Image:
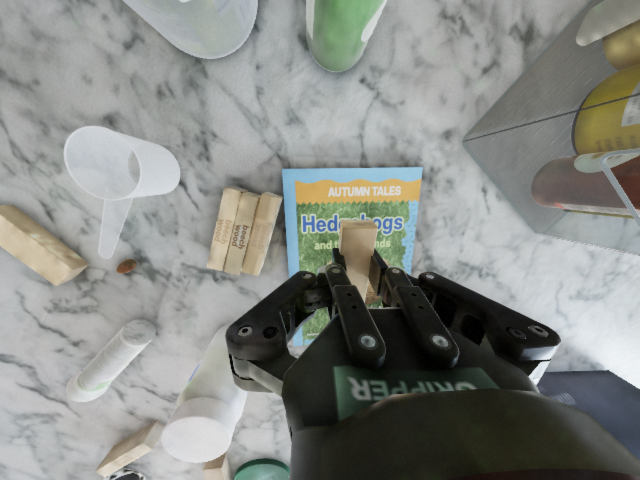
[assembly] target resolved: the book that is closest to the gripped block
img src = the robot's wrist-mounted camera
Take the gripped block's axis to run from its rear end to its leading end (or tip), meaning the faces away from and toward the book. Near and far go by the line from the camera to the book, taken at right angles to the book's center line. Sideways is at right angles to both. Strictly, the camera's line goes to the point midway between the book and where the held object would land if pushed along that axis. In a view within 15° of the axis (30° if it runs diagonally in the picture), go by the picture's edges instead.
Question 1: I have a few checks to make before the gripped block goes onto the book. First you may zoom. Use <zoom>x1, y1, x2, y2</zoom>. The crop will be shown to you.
<zoom>130, 70, 510, 450</zoom>
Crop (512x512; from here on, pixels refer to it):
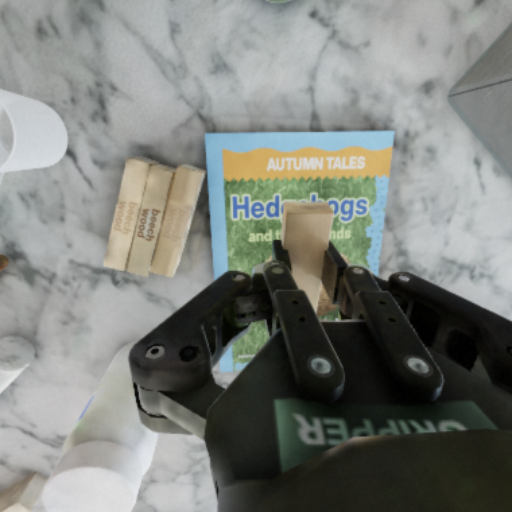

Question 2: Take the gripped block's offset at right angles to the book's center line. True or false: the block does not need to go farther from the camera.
False

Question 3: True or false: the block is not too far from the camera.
True
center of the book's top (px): (298, 264)

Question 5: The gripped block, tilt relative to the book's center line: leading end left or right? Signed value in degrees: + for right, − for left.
10

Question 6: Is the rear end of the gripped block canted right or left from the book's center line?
left
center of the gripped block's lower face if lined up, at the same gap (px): (310, 285)
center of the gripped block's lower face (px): (298, 256)
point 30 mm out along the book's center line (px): (308, 282)

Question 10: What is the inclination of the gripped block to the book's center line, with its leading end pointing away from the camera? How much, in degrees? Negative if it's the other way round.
-9

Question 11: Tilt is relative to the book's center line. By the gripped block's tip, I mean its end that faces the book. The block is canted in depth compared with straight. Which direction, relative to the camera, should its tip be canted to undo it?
Away from the camera

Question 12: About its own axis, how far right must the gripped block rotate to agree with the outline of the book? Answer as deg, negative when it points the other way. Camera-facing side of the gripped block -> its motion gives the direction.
-2

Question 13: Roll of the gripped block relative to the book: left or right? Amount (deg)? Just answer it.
2° right
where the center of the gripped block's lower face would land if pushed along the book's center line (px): (288, 239)
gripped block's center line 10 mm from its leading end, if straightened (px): (302, 262)
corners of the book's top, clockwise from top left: (204, 132), (395, 130), (368, 363), (219, 373)
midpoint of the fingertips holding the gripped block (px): (300, 254)
